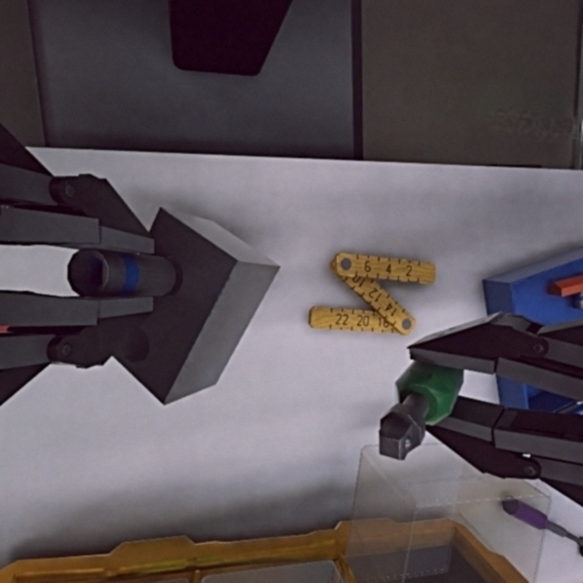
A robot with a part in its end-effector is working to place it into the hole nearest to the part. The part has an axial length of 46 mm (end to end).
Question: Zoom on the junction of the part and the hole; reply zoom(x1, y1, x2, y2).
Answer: zoom(20, 140, 240, 360)
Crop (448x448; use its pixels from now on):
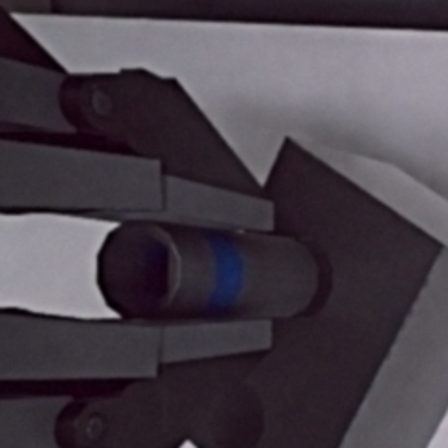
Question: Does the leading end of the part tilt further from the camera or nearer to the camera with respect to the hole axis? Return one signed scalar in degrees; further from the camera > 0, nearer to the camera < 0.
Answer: 9.1
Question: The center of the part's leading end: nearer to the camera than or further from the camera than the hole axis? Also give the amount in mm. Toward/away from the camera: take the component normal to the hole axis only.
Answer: Further, 2.5 mm
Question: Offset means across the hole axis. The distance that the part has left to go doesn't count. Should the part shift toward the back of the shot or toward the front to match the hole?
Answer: Toward the front
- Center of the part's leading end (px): [283, 277]
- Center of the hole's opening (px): [300, 278]
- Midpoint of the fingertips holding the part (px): [210, 273]
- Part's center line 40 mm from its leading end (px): [160, 271]
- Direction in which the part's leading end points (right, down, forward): [0.25, -0.01, 0.97]
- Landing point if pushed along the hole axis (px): [293, 277]
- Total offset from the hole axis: 2.5 mm
